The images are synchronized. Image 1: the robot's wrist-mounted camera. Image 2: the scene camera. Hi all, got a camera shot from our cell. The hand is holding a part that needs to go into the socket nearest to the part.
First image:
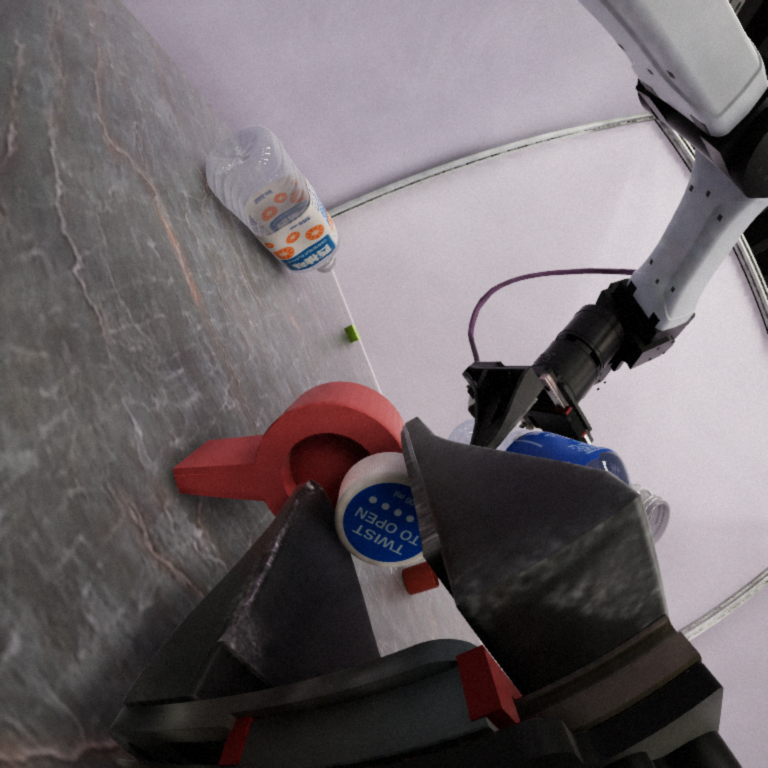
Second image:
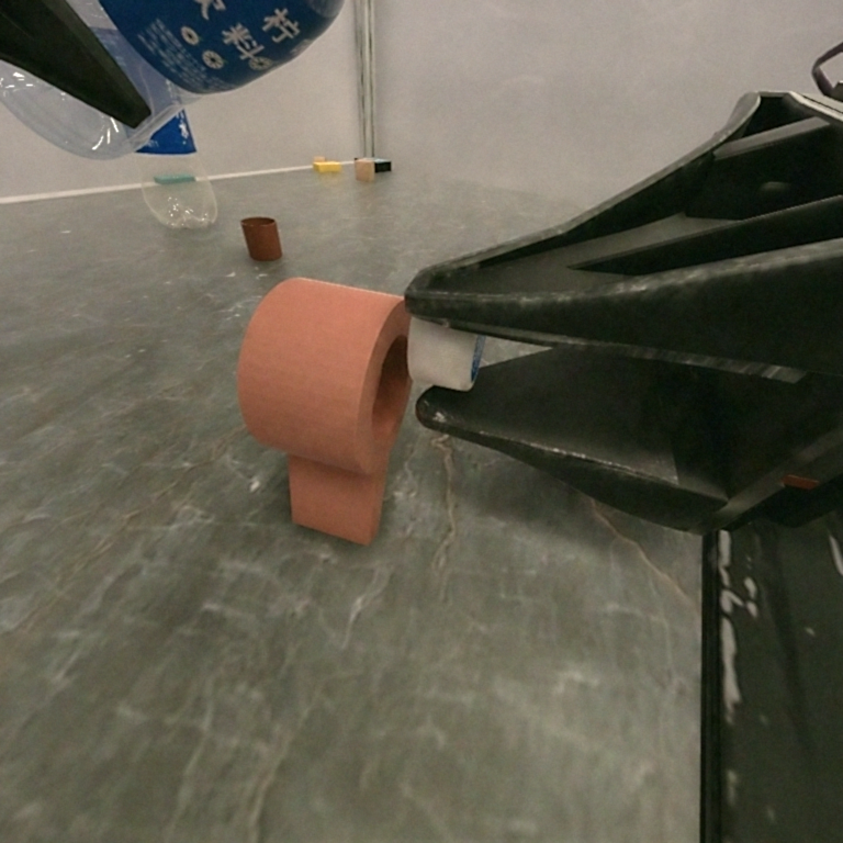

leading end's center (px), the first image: (389, 499)
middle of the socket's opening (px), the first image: (330, 480)
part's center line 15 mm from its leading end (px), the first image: (389, 523)
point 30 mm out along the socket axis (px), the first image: (311, 532)
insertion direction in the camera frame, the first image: [0.04, -0.21, 0.98]
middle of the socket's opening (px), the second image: (392, 389)
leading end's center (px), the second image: (426, 326)
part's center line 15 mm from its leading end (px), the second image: (480, 336)
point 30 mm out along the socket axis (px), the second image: (495, 413)
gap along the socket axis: 6.0 mm
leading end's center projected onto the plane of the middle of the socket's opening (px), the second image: (405, 322)
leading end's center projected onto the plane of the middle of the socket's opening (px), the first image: (390, 490)
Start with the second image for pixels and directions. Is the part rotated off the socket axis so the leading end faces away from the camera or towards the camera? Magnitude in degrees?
away, 3°
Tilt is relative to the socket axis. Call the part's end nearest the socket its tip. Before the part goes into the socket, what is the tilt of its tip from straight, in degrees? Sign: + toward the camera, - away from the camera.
-3°
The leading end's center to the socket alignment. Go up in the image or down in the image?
down
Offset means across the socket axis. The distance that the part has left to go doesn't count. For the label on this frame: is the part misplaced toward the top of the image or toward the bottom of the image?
Top
